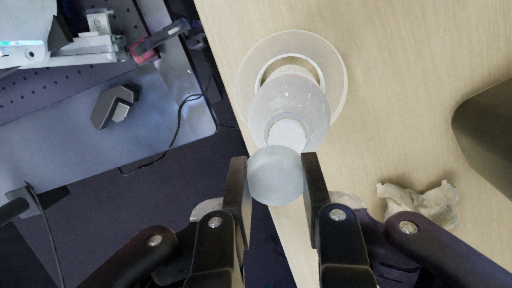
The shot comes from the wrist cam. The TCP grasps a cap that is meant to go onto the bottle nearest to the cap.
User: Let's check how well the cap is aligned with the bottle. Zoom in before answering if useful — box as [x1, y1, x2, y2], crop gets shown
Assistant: [210, 100, 330, 220]
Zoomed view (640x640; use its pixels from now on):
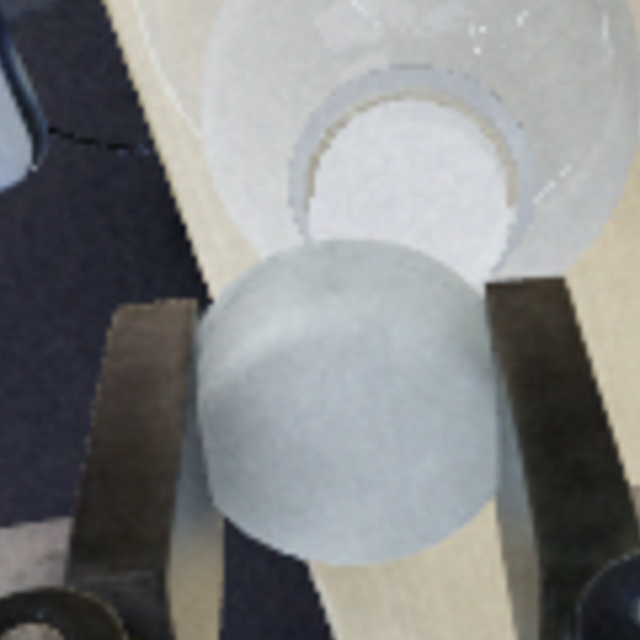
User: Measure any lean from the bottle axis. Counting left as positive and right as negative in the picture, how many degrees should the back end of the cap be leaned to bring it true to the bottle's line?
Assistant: 6.2°
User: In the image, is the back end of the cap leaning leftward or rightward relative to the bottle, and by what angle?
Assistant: Rightward, 6.2°
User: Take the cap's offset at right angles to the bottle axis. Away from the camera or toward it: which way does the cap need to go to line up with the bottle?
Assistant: toward
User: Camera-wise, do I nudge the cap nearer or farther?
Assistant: nearer
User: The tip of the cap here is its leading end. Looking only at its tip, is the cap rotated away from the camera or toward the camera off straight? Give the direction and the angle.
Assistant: Toward the camera, 10.5°
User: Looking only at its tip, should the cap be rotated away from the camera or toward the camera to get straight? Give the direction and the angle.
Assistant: Away from the camera, 10.5°
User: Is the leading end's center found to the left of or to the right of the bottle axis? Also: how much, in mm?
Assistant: Left, 4 mm
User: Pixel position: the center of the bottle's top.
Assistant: (408, 218)
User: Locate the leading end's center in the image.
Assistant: (347, 370)
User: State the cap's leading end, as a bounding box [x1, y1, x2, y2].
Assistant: [192, 236, 504, 489]
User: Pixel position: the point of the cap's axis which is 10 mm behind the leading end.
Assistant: (350, 440)
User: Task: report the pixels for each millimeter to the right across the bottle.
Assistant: 9.1
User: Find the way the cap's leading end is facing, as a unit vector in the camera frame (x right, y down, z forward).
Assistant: [0.04, -0.51, 0.86]
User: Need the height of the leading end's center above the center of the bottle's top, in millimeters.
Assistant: 34 mm
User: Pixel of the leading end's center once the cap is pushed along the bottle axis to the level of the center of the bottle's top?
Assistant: (368, 240)
